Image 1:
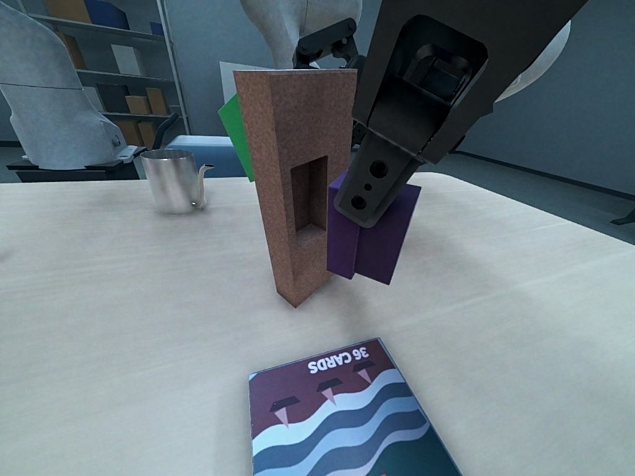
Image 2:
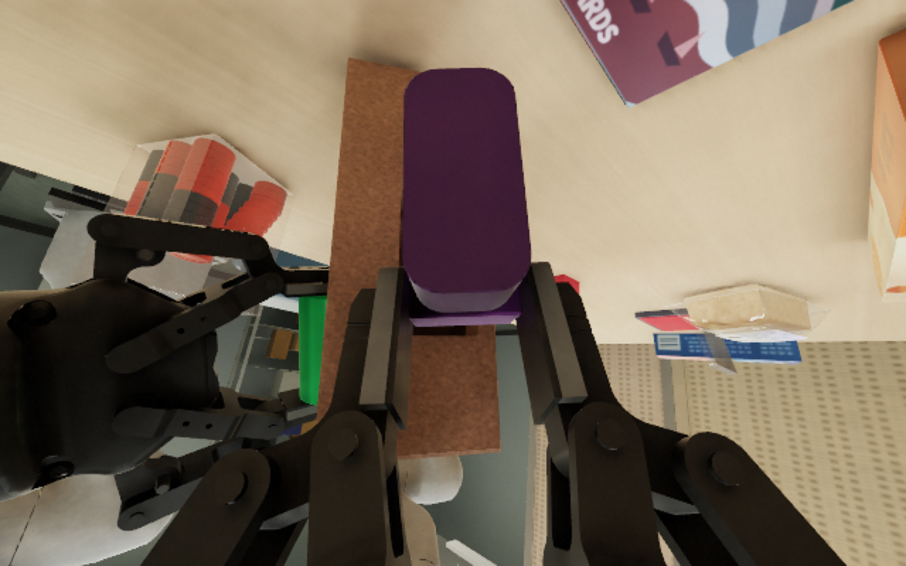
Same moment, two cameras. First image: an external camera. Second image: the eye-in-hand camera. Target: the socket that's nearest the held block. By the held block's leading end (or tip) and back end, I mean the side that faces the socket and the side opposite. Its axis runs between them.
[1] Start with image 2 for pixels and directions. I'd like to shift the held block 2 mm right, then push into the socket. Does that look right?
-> No. That move goes the wrong way. Tilt the held block's back end 14° right, pivoting on its leading end. Shift the held block 2 mm left. Then slide it straight in.
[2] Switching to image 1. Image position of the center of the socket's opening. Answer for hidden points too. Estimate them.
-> [311, 206]
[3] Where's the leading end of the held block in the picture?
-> [338, 221]
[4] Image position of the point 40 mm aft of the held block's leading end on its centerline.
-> [403, 240]
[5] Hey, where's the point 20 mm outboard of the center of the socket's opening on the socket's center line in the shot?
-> [333, 216]
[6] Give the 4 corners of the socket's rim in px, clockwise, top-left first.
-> [290, 168], [327, 154], [326, 231], [297, 251]
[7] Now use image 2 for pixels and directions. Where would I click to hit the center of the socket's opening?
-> [438, 260]
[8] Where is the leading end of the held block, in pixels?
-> [459, 237]
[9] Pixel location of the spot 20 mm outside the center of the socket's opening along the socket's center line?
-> [449, 242]
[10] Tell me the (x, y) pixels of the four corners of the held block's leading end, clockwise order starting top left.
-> [414, 162], [498, 159], [511, 323], [414, 327]
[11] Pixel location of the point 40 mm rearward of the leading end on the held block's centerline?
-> [463, 169]
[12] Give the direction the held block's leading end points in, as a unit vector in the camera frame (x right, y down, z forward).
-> [0.00, 0.27, 0.96]
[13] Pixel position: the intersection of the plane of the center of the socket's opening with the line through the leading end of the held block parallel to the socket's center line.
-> [443, 260]
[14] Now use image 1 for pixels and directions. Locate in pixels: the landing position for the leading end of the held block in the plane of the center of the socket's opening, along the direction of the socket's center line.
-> [309, 207]
